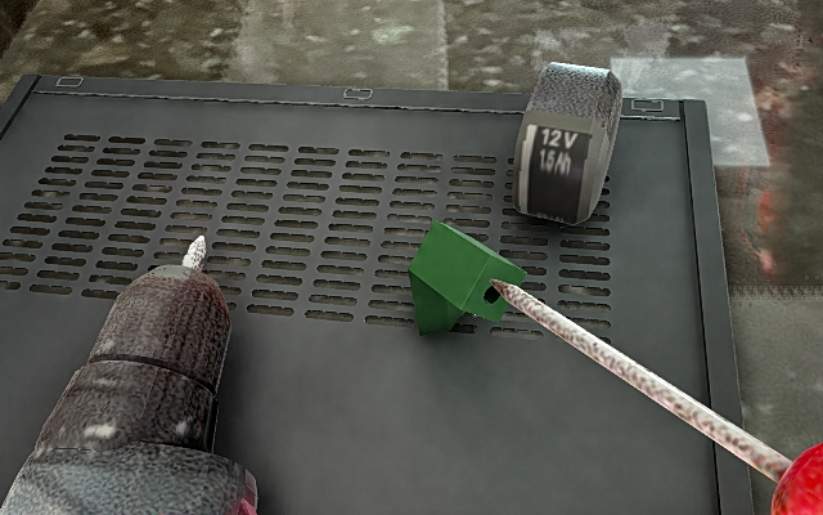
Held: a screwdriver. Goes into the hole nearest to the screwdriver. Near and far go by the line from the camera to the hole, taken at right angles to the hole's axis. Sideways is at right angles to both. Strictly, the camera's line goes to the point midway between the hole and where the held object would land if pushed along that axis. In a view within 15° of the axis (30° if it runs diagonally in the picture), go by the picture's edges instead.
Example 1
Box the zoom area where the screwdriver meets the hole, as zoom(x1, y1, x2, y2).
zoom(440, 220, 570, 350)
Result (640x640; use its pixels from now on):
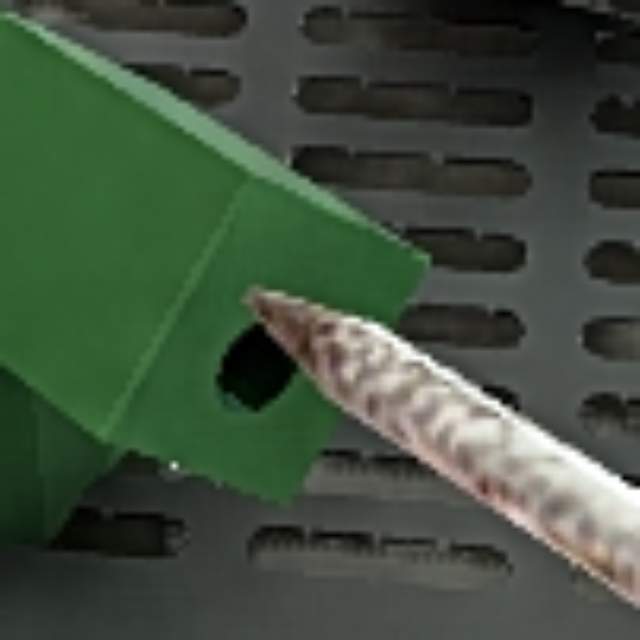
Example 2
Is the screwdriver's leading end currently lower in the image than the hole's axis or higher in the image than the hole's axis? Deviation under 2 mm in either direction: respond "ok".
higher
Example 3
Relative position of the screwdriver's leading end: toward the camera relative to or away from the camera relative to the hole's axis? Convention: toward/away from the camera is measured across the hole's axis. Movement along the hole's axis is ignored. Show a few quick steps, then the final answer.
Leading end at [251, 295], hole at [259, 366]
Gap along the axis ≈ 4.2 mm
Pushed straight in, it lands at [206, 264]
Its miss has a component of 102.0 px toward the camera
Scale that way ≈ 11.04 px/mm
Offset = 102.0 / 11.04 = 9.2 mm
Answer: toward
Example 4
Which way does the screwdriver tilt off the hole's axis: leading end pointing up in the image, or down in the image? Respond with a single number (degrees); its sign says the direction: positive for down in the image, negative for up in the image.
1
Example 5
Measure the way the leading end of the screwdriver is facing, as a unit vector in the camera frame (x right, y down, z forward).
[-0.52, -0.38, 0.77]
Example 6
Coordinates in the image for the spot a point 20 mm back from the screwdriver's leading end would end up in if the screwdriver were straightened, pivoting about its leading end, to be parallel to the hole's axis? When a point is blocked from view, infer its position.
[493, 460]
